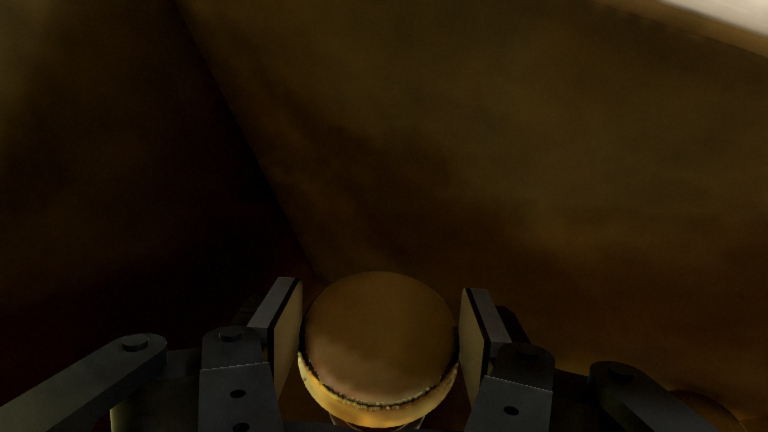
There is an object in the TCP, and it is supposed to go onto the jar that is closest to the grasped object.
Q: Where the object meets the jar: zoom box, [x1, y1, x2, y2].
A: [210, 152, 490, 432]
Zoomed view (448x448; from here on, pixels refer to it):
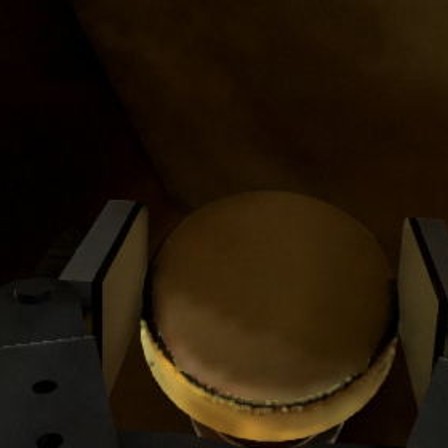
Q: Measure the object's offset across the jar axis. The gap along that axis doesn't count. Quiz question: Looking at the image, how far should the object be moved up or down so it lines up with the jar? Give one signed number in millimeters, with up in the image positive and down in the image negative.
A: +7 mm
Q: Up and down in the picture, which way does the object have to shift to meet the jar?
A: Up
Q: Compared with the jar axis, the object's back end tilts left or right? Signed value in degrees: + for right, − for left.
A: 2
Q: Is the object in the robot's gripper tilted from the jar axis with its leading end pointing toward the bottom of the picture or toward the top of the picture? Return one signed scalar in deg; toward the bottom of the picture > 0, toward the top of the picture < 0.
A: 15
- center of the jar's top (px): [268, 362]
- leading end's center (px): [269, 316]
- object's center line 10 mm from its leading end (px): [271, 288]
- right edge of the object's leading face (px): [396, 318]
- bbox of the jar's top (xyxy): [192, 287, 344, 444]
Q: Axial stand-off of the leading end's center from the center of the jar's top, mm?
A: Can't tell exactly from nearly end-on: roughly 66 to 91 mm. A side view would settle it.
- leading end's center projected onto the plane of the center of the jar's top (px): [269, 388]
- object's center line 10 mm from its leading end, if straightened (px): [269, 301]
